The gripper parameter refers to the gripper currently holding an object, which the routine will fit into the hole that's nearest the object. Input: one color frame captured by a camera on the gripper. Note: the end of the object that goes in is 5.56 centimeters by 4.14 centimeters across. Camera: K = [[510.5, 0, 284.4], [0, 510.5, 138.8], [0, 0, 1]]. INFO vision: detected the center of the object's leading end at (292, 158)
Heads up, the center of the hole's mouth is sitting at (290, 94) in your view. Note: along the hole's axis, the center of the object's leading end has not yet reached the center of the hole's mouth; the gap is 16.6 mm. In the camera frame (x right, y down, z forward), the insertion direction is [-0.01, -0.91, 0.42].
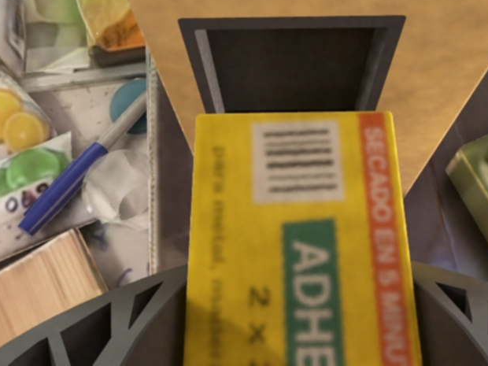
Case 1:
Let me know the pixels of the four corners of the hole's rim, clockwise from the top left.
(193, 29), (389, 27), (356, 138), (223, 139)
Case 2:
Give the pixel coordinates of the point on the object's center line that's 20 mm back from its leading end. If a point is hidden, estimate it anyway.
(296, 234)
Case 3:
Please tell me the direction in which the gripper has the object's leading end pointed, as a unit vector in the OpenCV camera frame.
[-0.04, -0.91, 0.41]
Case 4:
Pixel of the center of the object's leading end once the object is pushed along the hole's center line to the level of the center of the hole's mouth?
(291, 102)
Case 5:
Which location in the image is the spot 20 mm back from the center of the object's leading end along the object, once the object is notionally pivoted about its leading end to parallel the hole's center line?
(294, 234)
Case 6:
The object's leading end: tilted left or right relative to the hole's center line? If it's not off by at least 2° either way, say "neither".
neither
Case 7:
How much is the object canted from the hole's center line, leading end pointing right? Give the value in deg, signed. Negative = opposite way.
-2
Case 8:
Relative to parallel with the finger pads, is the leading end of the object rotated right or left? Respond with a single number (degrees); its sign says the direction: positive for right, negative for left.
-1
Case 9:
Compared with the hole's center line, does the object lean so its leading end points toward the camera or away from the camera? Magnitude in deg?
1° toward
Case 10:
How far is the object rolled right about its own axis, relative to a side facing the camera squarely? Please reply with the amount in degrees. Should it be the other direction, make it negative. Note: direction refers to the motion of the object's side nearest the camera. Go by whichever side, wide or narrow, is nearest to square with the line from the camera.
1
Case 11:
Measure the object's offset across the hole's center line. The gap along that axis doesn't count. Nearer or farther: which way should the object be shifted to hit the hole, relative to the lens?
Nearer
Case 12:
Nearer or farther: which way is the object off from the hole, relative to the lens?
Farther
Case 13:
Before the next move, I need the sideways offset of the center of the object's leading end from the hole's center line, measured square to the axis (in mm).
4.5
